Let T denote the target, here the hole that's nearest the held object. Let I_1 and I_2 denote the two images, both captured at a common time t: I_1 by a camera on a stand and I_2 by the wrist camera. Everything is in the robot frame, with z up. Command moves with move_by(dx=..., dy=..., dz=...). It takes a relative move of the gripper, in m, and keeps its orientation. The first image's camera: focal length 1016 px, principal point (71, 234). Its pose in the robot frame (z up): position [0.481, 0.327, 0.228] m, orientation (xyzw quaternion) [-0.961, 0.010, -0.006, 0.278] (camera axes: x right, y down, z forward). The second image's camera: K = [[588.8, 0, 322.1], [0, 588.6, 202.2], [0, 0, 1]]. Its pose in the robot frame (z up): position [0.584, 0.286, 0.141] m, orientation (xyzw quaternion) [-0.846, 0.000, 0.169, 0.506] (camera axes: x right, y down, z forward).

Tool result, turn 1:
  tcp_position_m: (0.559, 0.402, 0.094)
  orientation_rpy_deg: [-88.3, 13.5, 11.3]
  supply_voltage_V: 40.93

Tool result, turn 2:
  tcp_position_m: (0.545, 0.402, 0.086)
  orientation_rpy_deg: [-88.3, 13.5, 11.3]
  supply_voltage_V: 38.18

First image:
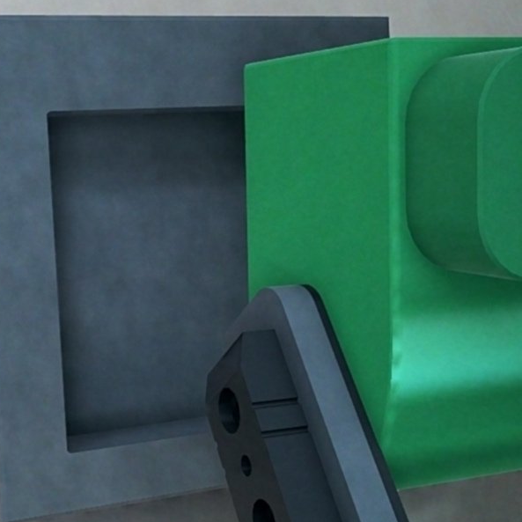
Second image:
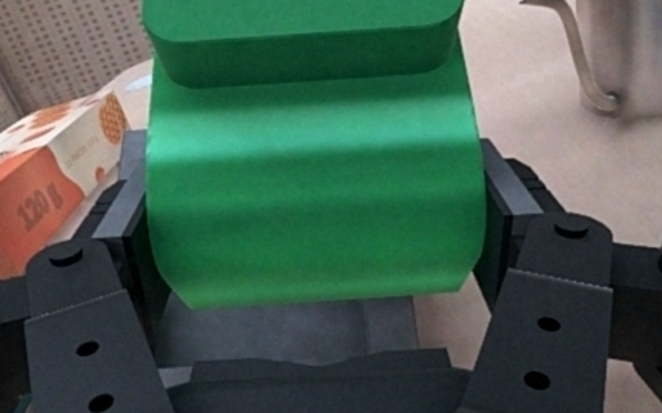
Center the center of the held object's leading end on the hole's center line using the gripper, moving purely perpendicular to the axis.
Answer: move_by(dx=-0.018, dy=-0.007, dz=0.003)
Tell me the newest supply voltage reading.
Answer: 38.18 V
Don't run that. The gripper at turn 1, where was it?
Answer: (0.559, 0.402, 0.094)
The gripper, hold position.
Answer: move_by(dx=0.000, dy=0.000, dz=0.000)
